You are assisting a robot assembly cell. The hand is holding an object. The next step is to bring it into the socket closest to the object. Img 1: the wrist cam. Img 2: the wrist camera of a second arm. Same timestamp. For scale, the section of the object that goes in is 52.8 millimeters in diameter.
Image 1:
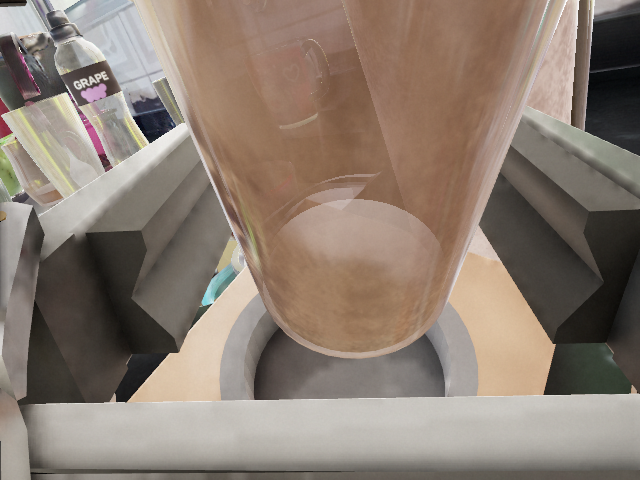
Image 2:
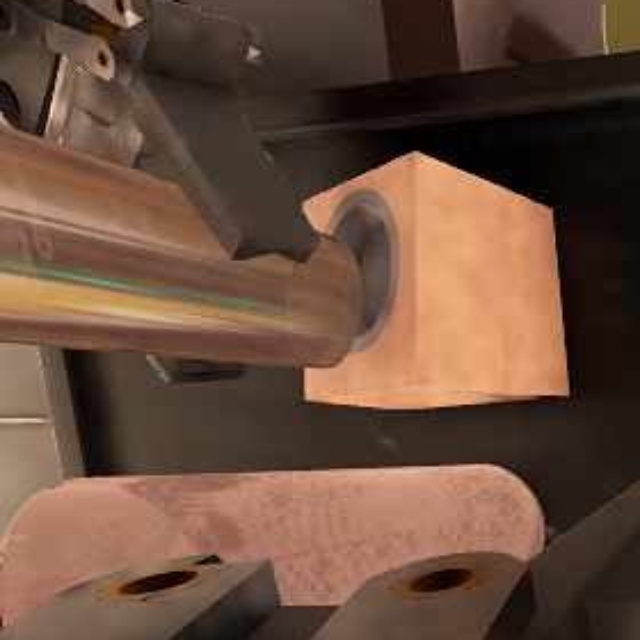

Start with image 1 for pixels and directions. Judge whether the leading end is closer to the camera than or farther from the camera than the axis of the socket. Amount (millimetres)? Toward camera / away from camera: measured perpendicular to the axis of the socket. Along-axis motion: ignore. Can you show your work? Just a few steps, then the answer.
Image 1: leading end at [353, 276], socket at [345, 354]
Image 2: leading end at [334, 305], socket at [356, 271]
Let g be the gap along the axis, d the offset away from image 1's camera, and s the offset to the right in image 1
s ≈ 3.8 mm
In image 1 it looks 20.6 mm out along the axis: 0.48 g + 0.88 d - 0.03 s = 20.6
In image 2 it looks 5.4 mm out along the axis: 0.92 g - 0.29 d + 0.26 s = 5.4
Solving: g = 10.4 mm, d = 17.9 mm
=> Farther, 17.9 mm

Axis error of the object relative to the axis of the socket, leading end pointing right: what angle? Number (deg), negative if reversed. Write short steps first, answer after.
Leading end at [353, 276]
50 mm back along its center line: [350, 116]
If it were straight, that would be at [344, 114]
The difference has a component of 5.5 px right
At about 5.24 px/mm, that's 5.5 / 5.24 = 1.0 mm
Its rear end leans asin(1.0 / 50) = 1° that way, so its leading end points left
=> -1

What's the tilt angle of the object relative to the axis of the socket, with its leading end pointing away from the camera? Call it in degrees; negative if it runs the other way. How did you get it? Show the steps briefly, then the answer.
Leading end at [353, 276]
50 mm back along its center line: [350, 116]
If it were straight, that would be at [344, 114]
The difference has a component of 3.0 px closer to the camera
At about 2.74 px/mm, that's 3.0 / 2.74 = 1.1 mm
Its rear end leans asin(1.1 / 50) = 1° that way, so its leading end points farther from the camera
=> 1

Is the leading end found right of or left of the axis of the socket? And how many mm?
Right, 3.8 mm

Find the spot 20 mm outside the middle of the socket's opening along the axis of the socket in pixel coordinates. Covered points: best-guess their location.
[341, 311]

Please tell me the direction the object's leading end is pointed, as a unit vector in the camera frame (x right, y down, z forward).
[0.07, 0.67, 0.74]

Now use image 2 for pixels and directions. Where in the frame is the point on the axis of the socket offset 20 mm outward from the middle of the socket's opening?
[296, 256]

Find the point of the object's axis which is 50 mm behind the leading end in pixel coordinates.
[152, 267]

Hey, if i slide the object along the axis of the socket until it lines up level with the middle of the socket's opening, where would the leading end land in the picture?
[364, 311]

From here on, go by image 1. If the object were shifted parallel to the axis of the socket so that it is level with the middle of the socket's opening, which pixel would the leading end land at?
[354, 298]

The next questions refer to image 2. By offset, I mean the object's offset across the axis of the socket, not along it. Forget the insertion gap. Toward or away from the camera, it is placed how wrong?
Too much toward the camera

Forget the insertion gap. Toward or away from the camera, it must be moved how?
Away from the camera
